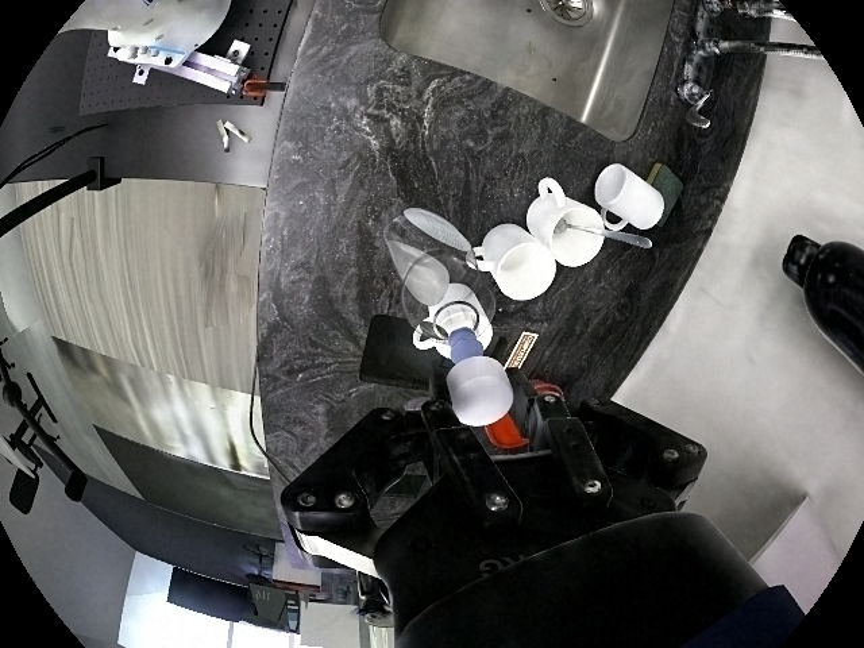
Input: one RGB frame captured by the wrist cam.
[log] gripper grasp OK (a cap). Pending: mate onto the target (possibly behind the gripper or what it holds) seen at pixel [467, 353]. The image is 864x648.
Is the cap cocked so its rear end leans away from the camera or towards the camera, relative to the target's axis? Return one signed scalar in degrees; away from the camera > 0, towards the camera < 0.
-7

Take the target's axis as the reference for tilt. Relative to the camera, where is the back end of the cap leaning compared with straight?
Toward the camera

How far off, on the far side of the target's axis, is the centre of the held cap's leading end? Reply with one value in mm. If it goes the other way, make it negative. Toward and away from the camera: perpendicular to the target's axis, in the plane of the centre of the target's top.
-4.0

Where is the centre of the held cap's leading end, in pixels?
(475, 381)

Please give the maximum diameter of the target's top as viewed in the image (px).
35 px

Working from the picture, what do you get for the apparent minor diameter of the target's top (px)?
26 px

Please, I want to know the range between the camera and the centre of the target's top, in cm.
19.3 cm

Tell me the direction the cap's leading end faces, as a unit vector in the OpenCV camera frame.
[-0.08, -0.46, 0.89]

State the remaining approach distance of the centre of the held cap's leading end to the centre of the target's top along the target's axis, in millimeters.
28.0 mm

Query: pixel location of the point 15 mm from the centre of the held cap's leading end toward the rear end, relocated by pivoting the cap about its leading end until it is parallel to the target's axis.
(482, 402)

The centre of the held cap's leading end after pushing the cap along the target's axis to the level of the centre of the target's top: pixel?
(465, 348)

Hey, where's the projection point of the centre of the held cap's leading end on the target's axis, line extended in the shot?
(477, 386)
